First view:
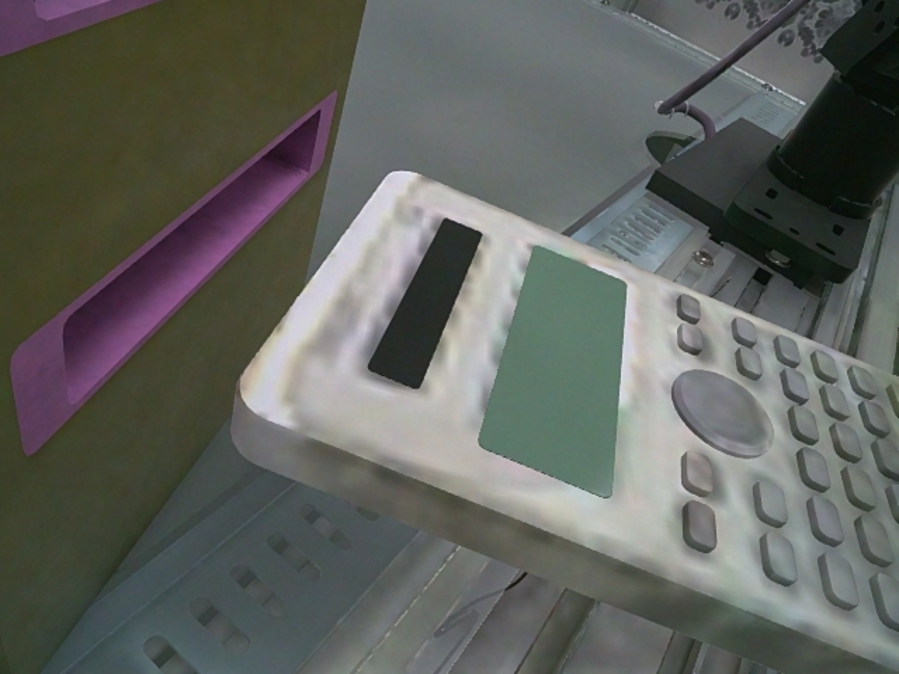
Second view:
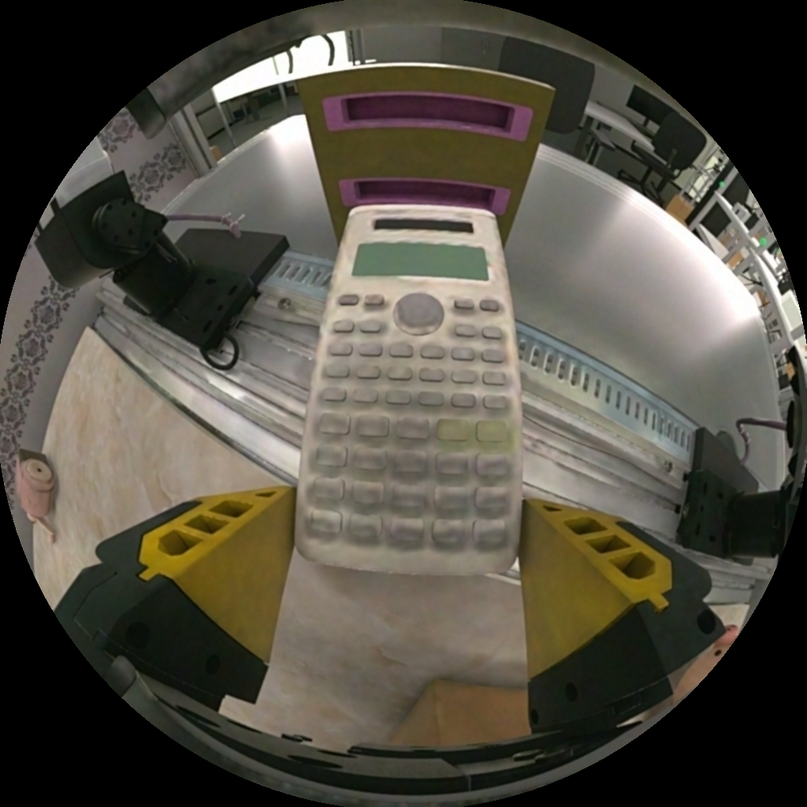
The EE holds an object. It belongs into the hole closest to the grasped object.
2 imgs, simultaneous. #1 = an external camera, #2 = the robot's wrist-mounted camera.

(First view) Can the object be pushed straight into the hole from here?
Yes. It's lined up and straight, so push it straight in.
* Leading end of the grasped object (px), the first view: (322, 275)
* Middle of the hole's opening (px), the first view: (223, 225)
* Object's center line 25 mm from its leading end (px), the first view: (444, 326)
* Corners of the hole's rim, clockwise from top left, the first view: (61, 322), (322, 106), (309, 173), (68, 410)
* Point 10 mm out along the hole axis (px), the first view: (272, 246)
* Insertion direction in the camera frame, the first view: [-0.92, -0.39, 0.00]
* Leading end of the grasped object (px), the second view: (422, 212)
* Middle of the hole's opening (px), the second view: (424, 192)
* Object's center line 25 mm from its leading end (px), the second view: (421, 238)
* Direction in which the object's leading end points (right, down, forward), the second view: [0.06, -0.96, 0.28]
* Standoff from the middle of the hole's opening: 20.5 mm
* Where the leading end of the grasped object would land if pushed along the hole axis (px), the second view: (423, 194)
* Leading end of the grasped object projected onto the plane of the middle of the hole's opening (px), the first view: (221, 233)
